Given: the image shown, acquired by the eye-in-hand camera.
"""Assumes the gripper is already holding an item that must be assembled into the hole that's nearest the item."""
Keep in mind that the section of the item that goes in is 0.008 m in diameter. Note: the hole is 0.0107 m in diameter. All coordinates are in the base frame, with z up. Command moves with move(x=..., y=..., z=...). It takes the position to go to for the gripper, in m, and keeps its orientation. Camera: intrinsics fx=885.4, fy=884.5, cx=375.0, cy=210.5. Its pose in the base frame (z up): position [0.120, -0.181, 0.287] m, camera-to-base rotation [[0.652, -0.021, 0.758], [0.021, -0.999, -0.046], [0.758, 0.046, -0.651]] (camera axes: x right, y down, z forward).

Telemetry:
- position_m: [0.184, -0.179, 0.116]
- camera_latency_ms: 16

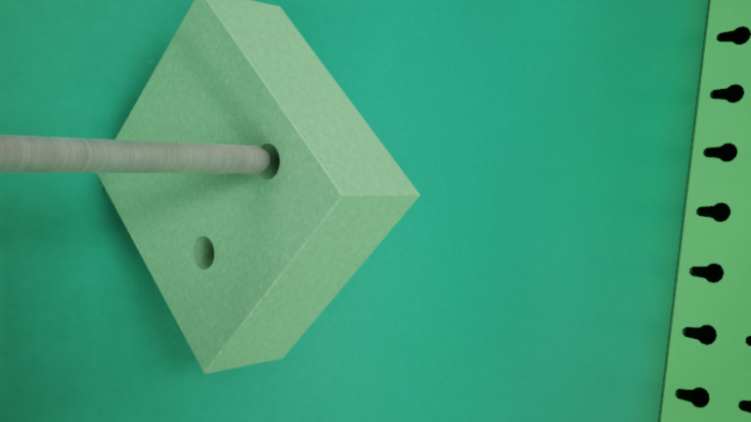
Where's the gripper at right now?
[0.184, -0.179, 0.116]
